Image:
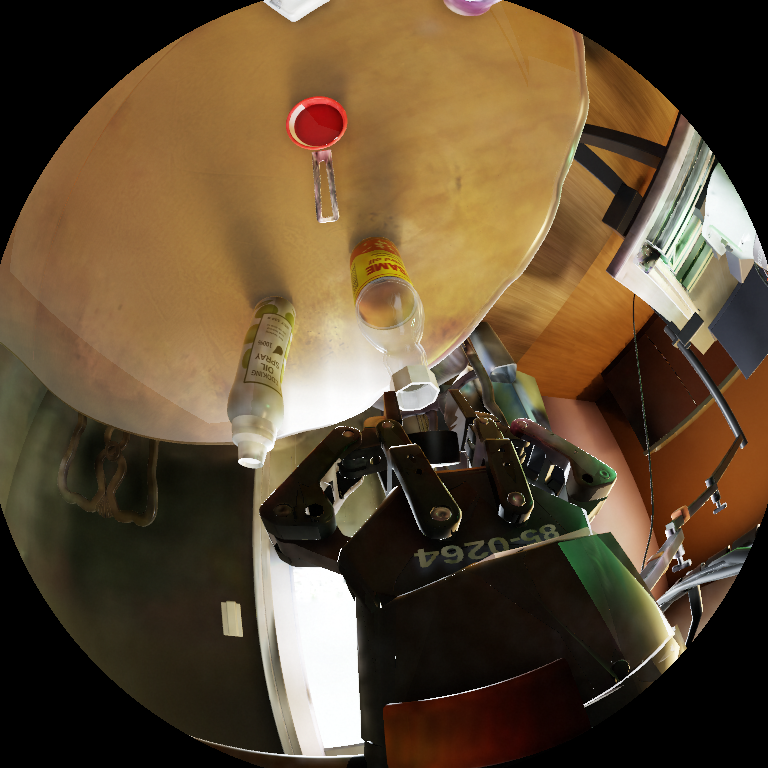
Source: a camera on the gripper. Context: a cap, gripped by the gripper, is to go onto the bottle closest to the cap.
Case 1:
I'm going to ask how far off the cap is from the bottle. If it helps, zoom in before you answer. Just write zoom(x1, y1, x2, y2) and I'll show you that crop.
zoom(330, 350, 470, 490)
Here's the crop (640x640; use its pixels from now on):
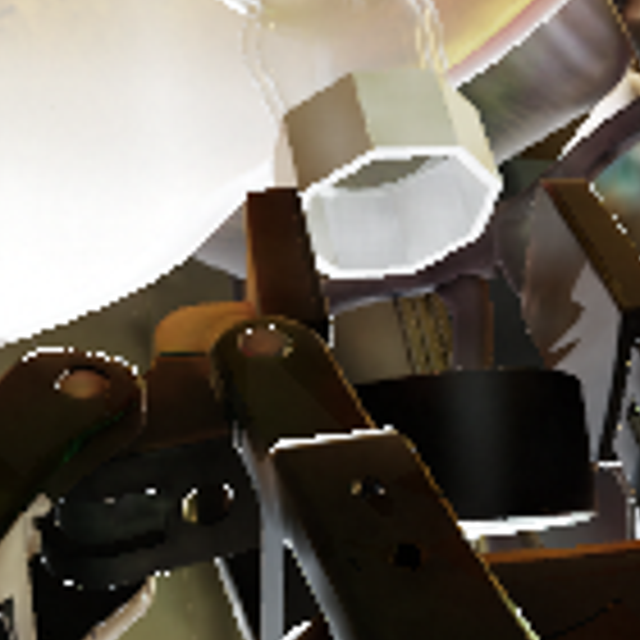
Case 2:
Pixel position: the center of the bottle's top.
(394, 215)
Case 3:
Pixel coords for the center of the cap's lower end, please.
(440, 394)
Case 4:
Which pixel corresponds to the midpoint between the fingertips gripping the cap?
(410, 254)
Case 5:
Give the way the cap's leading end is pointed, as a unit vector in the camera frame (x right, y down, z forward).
[-0.06, -0.93, 0.35]
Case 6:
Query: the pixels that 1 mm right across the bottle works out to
7.4
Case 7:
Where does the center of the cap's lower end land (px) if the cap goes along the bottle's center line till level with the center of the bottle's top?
(391, 212)
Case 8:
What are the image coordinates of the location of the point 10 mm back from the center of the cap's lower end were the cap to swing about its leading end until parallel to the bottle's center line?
(459, 466)
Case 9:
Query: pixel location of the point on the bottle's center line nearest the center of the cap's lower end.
(444, 396)
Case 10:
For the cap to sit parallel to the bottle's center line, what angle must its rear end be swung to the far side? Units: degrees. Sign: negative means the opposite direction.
-17
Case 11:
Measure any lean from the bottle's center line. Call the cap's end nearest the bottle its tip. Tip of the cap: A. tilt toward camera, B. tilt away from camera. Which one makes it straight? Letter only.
B
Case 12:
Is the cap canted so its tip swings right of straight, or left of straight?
Right
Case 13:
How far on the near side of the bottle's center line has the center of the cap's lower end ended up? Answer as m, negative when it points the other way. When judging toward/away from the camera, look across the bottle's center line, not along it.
0.0008
